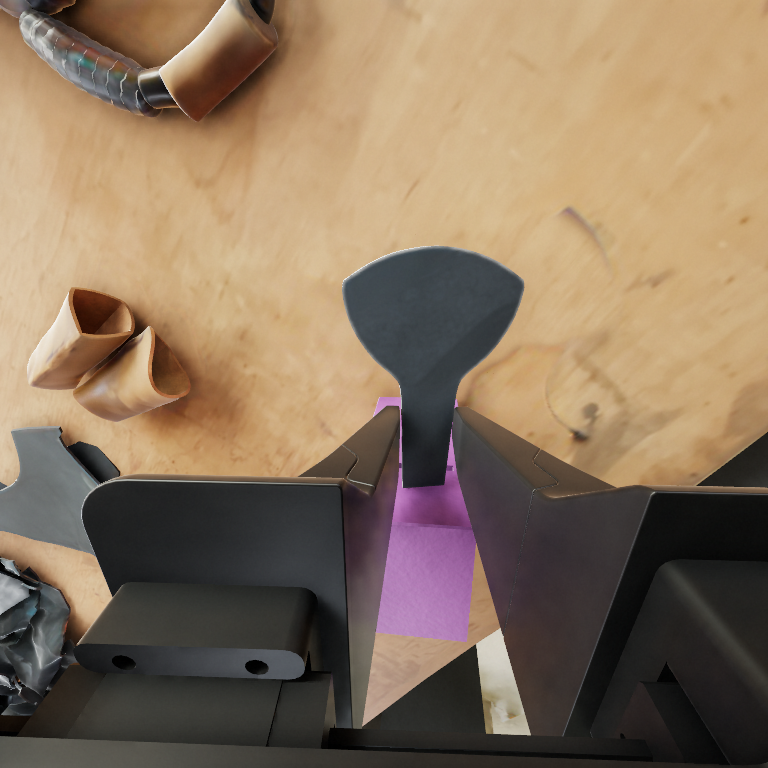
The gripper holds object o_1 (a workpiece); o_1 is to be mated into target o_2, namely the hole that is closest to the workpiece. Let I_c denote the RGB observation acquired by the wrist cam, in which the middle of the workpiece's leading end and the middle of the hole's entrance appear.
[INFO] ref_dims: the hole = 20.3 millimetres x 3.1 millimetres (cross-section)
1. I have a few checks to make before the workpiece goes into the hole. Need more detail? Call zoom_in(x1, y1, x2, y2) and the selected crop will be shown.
zoom_in(260, 300, 580, 620)
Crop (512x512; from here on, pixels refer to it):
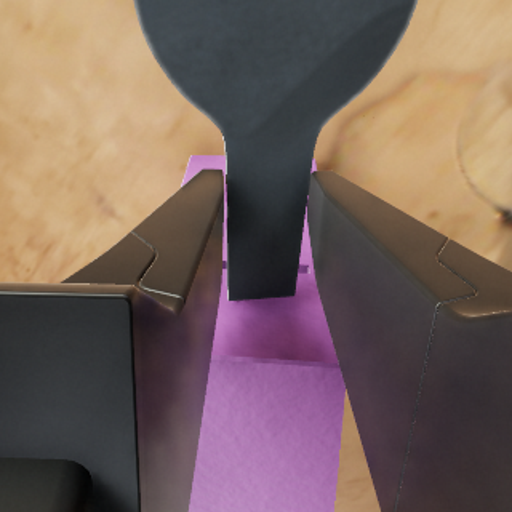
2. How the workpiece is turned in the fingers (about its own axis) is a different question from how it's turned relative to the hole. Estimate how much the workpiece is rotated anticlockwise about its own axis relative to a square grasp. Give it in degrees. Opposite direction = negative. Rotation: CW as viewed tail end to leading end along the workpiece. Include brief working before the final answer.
Across its leading end, its midline runs from (227, 299) to (294, 295)
Square in the fingers, that would run from (227, 296) to (295, 298)
So it's rolled about 8° anticlockwise
Final answer: +8
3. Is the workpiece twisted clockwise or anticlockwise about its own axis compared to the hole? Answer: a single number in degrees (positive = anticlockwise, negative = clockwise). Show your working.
Across its leading end, its midline runs from (227, 299) to (294, 295)
Matched to the hole, that would run from (227, 294) to (295, 300)
So it's rolled about 13° anticlockwise
Final answer: +13
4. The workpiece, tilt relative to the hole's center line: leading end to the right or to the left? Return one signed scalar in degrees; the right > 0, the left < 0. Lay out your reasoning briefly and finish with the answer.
Leading end at (261, 297)
50 mm back along its center line: (275, 57)
If it were straight, that would be at (265, 58)
The difference has a component of 9.9 px to the right
At about 5.89 px/mm, that's 9.9 / 5.89 = 1.7 mm
Its tail end leans asin(1.7 / 50) = 2° that way, so its leading end points to the left
Final answer: -2
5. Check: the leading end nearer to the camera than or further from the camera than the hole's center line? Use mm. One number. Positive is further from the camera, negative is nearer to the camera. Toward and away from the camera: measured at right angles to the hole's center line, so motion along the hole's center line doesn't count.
-11.5
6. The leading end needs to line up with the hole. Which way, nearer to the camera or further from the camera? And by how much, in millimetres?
11.5 mm further
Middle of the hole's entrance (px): (262, 266)
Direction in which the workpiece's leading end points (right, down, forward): [-0.01, 0.93, 0.37]
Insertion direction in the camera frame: [0.03, 0.92, 0.38]
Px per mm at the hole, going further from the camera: 2.7
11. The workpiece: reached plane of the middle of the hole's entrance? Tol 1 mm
Yes
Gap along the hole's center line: 0.7 mm
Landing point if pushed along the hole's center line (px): (261, 300)
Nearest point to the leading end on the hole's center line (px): (262, 264)
